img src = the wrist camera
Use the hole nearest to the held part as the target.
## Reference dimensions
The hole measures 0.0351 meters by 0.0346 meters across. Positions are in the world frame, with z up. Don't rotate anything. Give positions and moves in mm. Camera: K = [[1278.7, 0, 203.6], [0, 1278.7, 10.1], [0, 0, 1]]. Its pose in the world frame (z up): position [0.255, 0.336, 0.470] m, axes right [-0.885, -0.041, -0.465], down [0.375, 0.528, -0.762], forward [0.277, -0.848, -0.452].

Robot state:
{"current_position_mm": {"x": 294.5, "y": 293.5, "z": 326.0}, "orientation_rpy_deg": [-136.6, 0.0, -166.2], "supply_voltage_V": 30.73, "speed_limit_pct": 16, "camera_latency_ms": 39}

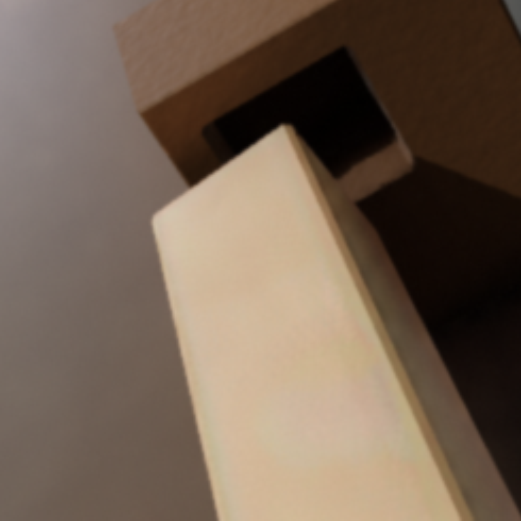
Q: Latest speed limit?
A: 16%
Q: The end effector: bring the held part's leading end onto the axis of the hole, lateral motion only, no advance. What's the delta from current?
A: {"x": -14.8, "y": -3.9, "z": 3.7}
